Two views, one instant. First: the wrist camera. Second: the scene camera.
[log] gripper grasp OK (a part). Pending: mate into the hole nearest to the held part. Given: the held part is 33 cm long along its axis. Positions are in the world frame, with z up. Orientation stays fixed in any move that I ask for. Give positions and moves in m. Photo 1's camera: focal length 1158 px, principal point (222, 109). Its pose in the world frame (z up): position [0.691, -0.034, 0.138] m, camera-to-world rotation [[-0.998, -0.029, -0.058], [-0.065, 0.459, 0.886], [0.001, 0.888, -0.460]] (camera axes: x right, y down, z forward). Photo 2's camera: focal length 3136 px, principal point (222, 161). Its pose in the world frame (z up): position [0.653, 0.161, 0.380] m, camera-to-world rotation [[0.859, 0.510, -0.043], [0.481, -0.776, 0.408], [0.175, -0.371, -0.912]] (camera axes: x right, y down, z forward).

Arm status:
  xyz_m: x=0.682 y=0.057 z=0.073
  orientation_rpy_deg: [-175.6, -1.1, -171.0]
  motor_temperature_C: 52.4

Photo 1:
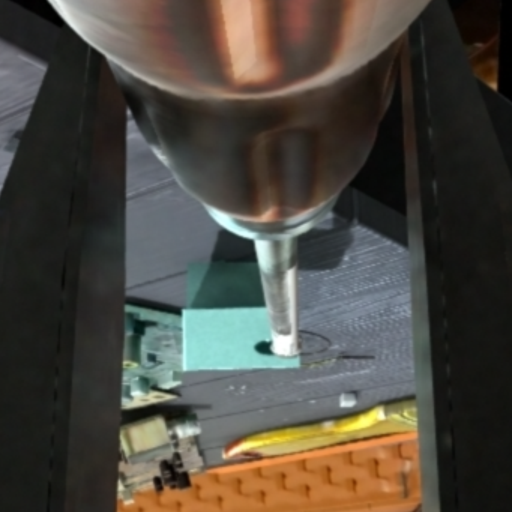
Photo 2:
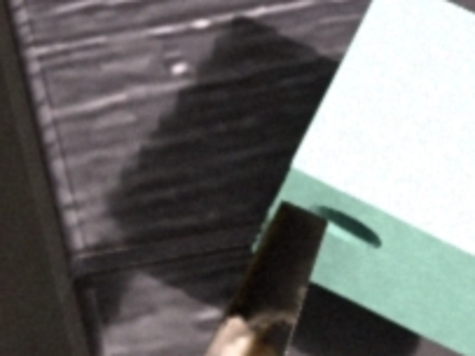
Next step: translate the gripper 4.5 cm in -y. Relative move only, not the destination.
x=0.000 y=-0.045 z=0.000
